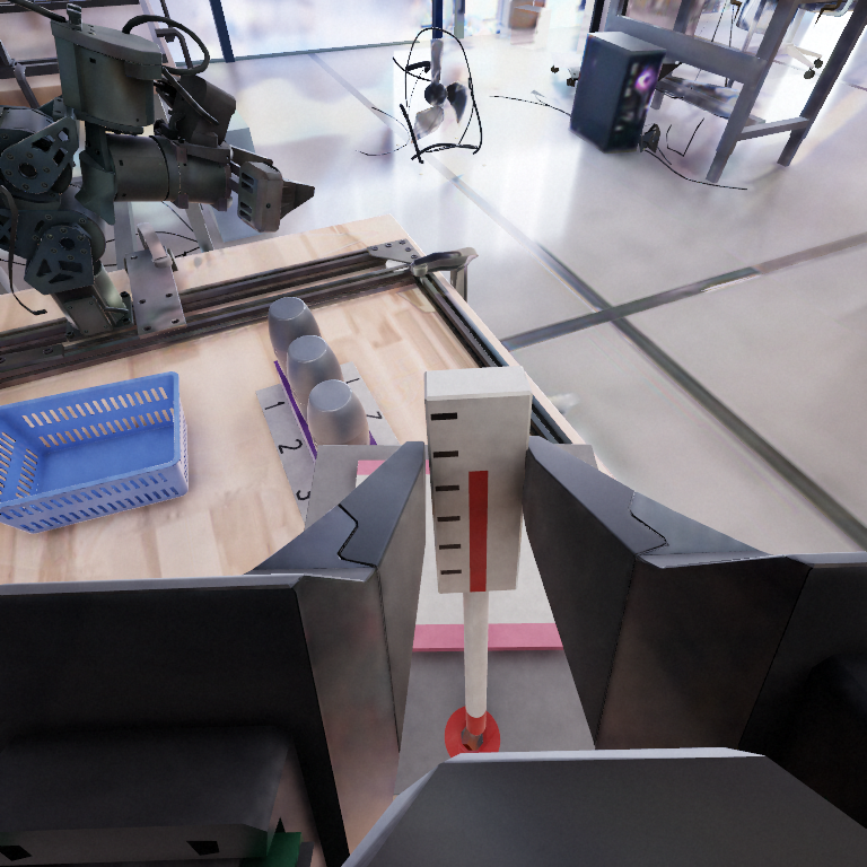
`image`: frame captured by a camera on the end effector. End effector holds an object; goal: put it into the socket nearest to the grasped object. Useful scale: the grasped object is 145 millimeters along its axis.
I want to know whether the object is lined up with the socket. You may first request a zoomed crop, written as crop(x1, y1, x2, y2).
crop(410, 650, 530, 770)
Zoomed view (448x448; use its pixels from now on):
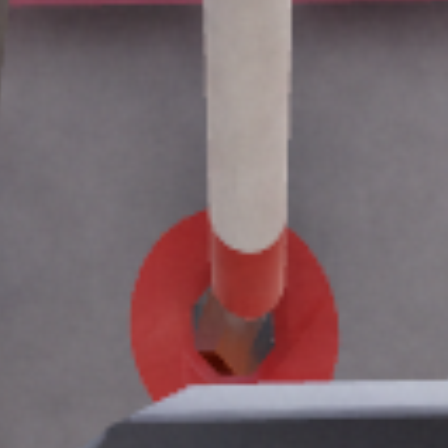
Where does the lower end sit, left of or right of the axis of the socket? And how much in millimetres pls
0.1 mm left
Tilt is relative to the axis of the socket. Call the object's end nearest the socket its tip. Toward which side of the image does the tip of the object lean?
Right
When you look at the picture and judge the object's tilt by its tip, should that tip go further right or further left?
The tip should go further left.
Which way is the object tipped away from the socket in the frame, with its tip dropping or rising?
dropping
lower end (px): x=247, y=297
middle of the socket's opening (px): x=234, y=324
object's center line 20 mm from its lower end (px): x=247, y=195
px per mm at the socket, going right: 9.5
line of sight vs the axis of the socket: 9°
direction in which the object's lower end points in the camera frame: [0.05, 0.81, 0.58]
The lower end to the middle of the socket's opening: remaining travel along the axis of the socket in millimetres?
Can't tell exactly from nearly end-on: probably 2 to 26 mm. A look from the side would settle it.
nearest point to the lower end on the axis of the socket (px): x=248, y=293
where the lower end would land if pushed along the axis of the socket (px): x=233, y=328
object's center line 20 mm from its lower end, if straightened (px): x=265, y=258
